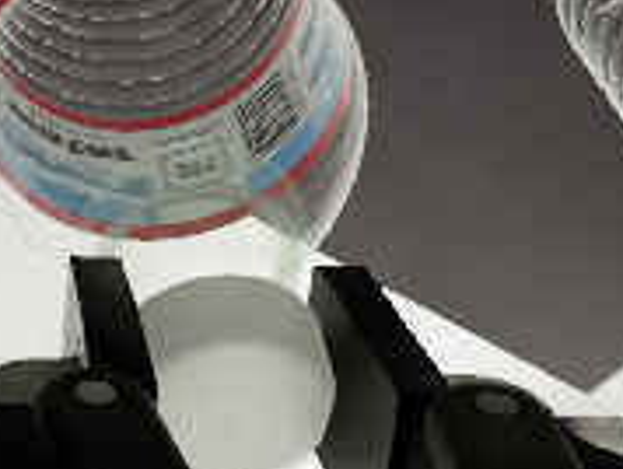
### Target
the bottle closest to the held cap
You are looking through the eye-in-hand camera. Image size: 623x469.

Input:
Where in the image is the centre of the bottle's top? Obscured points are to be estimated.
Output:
(198, 269)

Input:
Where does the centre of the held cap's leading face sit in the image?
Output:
(216, 354)

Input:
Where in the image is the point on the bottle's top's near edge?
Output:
(182, 189)

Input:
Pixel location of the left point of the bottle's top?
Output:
(96, 288)

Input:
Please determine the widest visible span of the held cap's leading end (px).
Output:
212 px

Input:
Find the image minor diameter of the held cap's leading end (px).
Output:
150 px

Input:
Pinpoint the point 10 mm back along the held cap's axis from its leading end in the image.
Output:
(227, 410)

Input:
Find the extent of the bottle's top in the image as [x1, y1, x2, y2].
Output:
[95, 187, 302, 343]

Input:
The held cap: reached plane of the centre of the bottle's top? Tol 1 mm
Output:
No

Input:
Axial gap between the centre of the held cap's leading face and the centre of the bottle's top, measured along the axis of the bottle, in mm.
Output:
13.3 mm

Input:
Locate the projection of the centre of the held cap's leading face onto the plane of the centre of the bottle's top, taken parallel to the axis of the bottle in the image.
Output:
(202, 287)

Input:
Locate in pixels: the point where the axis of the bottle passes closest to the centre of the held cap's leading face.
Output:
(211, 335)

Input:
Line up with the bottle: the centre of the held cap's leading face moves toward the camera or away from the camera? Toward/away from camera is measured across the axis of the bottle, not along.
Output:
Toward

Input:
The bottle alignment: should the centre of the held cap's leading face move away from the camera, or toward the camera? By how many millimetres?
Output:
Toward, 3.5 mm

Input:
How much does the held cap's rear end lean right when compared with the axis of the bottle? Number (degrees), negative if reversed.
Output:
0
